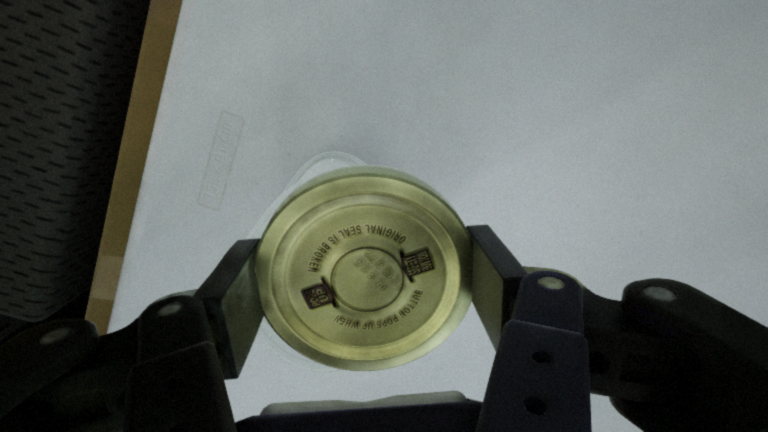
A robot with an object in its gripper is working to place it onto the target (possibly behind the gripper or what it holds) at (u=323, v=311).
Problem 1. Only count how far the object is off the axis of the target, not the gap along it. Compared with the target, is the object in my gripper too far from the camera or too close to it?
It's too close to the camera.
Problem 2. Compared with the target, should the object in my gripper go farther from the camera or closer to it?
It should go farther from the camera.
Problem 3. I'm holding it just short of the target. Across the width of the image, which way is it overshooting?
To the right.
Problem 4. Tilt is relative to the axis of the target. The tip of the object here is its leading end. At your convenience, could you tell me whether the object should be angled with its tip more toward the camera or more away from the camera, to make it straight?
Away
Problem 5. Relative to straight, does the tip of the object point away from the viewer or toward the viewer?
toward
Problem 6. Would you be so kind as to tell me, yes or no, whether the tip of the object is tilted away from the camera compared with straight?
No
